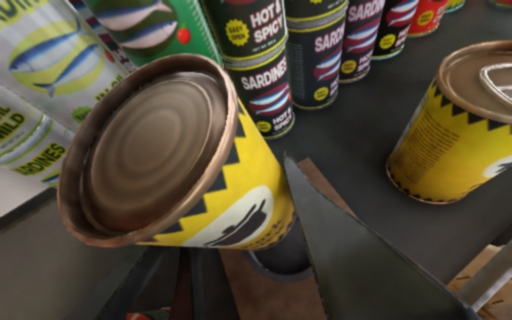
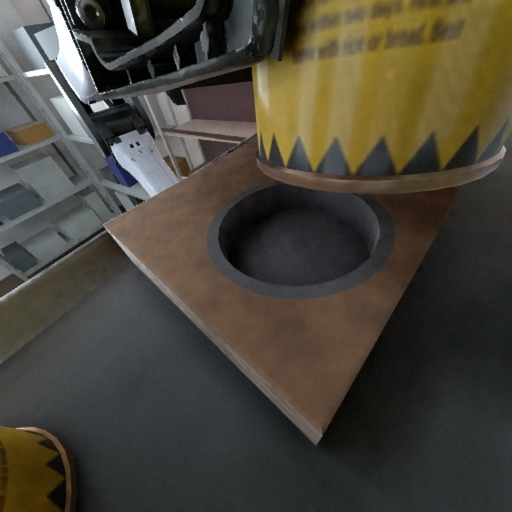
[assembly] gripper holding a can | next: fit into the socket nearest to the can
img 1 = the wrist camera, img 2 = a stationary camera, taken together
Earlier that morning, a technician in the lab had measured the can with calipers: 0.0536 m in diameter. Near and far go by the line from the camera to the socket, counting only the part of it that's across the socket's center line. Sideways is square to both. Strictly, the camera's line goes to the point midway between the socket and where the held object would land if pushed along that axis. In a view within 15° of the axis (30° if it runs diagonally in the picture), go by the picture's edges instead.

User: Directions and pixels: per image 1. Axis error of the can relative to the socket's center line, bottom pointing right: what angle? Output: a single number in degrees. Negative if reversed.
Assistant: 9
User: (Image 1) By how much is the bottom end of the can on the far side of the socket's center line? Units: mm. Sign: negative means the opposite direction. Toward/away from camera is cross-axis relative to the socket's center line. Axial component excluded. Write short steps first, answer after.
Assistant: Image 1: bottom at (254, 203), socket at (283, 228)
Image 2: bottom at (358, 154), socket at (293, 222)
Let g be the gap along the axis, d the offset away from image 1's camera, and s the offset to the right in image 1
s ≈ -7.9 mm
In image 1 it looks 20.4 mm out along the axis: 0.26 g + 0.96 d + 0.1 s = 20.4
In image 2 it looks 16.8 mm out along the axis: 0.78 g - 0.34 d - 0.52 s = 16.8
Solving: g = 23.2 mm, d = 15.8 mm
Final answer: 15.8
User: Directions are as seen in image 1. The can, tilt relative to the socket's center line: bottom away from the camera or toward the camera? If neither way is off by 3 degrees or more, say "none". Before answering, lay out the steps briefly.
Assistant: Bottom at (254, 203)
50 mm back along its center line: (213, 178)
If it were straight, that would be at (225, 162)
The difference has a component of 6.1 px toward the camera
At about 1.9 px/mm, that's 6.1 / 1.9 = 3.2 mm
Its back end leans asin(3.2 / 50) = 4° that way, so its bottom points away from the camera
Final answer: Away
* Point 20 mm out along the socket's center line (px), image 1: (279, 219)
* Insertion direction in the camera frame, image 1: [0.24, 0.53, 0.81]
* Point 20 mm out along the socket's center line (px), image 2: (291, 168)
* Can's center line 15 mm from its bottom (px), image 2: (370, 82)
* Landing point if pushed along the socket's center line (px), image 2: (346, 223)
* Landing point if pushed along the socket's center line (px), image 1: (262, 215)
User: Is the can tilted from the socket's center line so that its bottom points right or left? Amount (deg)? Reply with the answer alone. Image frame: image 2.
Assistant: 0 degrees
